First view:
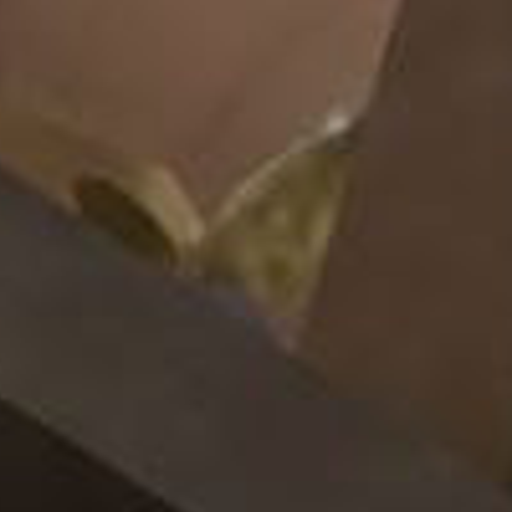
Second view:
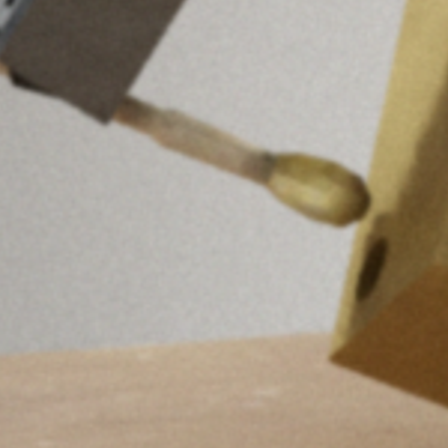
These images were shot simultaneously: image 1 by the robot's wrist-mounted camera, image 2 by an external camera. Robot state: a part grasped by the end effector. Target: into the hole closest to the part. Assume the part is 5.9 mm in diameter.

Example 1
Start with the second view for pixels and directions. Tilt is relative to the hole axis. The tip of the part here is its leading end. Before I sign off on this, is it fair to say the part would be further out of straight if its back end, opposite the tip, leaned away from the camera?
No
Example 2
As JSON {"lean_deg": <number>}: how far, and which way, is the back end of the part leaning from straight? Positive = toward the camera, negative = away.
{"lean_deg": 5.0}
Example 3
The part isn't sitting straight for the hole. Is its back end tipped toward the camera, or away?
Toward
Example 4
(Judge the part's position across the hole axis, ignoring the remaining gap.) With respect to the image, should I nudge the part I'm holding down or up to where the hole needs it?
down
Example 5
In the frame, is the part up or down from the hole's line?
It's up from the line in the frame.
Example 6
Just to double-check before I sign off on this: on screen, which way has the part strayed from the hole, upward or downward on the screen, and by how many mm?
Upward, 5.1 mm
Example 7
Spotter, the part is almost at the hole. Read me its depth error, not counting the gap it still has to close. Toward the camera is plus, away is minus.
-4.5 mm
